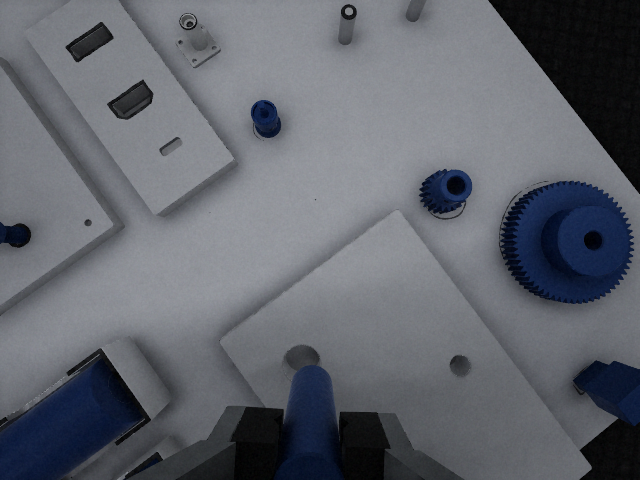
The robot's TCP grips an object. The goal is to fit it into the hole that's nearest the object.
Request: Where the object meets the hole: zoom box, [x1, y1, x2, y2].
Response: [220, 240, 460, 480]
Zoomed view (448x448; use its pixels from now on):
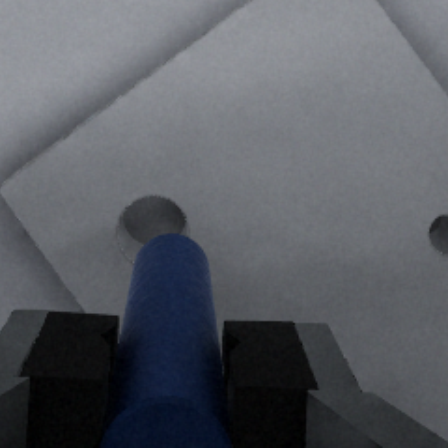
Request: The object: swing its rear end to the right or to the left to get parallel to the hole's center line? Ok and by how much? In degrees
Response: 0°
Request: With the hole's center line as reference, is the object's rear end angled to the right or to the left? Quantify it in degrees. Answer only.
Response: 0°
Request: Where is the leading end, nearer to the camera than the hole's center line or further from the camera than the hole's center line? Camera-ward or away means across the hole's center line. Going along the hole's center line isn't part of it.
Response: Nearer
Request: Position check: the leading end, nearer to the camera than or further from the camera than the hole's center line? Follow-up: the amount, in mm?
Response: 2 mm nearer
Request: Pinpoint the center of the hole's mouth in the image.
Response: [152, 232]
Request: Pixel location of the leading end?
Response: [171, 271]
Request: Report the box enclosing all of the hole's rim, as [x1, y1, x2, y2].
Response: [117, 196, 188, 269]
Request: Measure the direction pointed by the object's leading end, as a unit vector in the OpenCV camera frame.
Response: [-0.01, 0.05, 1.00]
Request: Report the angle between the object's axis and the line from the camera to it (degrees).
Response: 24
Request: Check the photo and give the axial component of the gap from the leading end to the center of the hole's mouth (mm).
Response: 25
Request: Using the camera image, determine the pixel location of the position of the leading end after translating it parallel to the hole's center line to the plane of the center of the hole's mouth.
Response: [172, 226]
